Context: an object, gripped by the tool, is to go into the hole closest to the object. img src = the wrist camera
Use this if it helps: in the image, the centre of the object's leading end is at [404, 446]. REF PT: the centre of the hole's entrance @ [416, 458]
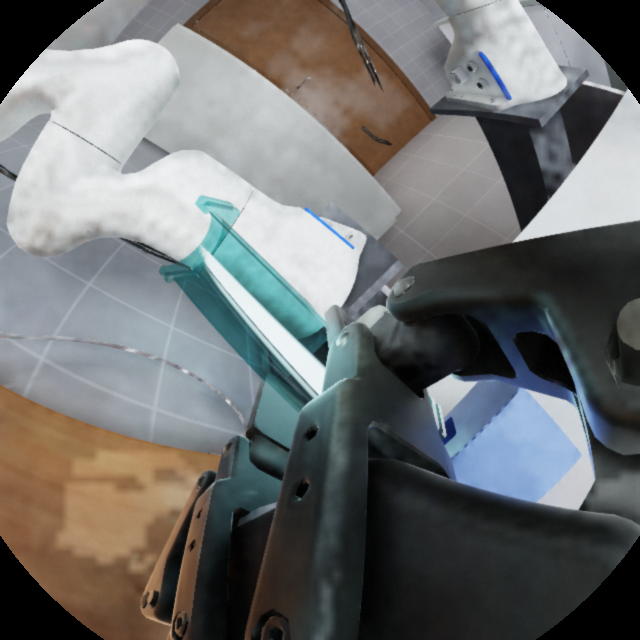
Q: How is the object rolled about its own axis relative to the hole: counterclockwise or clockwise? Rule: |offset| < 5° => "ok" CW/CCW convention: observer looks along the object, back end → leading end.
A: clockwise
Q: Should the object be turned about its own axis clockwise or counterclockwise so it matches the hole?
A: counterclockwise
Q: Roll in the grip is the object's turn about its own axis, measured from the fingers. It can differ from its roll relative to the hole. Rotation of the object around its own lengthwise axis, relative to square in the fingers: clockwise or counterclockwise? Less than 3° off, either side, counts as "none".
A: clockwise
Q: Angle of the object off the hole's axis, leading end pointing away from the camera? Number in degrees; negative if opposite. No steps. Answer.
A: 17
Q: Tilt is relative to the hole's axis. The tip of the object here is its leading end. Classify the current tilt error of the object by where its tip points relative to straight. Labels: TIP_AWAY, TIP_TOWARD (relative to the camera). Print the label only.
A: TIP_AWAY
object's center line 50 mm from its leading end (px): [324, 371]
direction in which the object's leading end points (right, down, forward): [0.71, 0.70, -0.05]
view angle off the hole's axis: 75°
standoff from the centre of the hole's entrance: 0.0088 m
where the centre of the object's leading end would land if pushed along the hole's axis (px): [417, 458]
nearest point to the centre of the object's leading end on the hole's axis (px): [403, 446]
